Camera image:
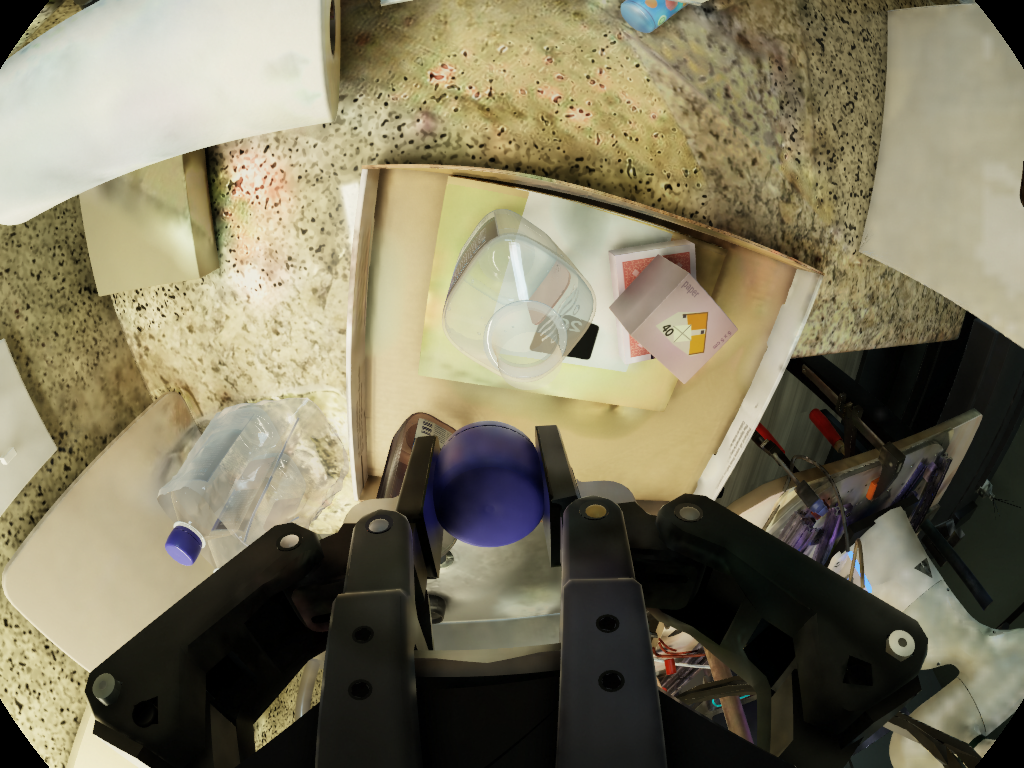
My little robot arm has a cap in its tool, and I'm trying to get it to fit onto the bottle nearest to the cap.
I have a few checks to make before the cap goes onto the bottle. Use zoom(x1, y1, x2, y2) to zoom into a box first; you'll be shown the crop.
zoom(350, 240, 700, 590)
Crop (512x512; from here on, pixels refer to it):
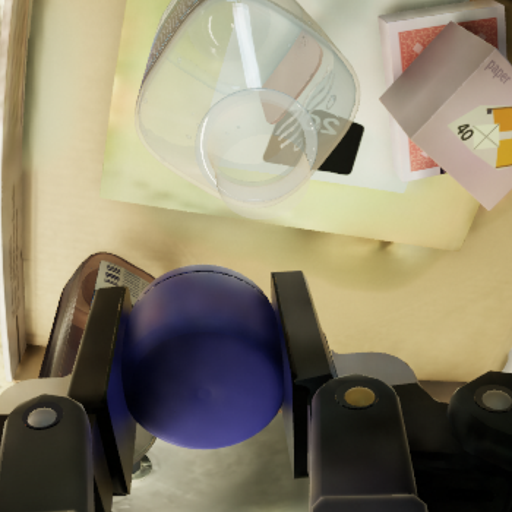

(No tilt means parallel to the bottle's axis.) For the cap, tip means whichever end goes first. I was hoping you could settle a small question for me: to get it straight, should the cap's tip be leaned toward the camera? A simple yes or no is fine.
Yes

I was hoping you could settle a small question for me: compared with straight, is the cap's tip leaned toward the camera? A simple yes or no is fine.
No

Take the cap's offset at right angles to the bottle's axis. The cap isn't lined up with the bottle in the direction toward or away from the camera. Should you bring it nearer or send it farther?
Nearer

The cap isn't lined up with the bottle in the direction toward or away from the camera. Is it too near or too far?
Too far

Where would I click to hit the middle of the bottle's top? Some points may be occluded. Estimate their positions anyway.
(263, 178)

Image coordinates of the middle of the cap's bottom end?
(202, 327)

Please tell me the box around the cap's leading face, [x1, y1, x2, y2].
[130, 261, 275, 385]

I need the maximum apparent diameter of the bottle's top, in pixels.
96 px

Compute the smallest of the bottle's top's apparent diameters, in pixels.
83 px

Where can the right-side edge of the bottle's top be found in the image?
(311, 173)

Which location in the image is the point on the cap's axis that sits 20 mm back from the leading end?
(204, 387)

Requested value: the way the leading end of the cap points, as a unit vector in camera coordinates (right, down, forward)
[-0.06, -0.35, 0.94]

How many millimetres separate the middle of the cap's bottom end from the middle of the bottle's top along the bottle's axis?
37 mm

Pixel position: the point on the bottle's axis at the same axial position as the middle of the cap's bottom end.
(283, 268)

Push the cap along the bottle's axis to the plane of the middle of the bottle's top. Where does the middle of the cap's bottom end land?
(200, 229)
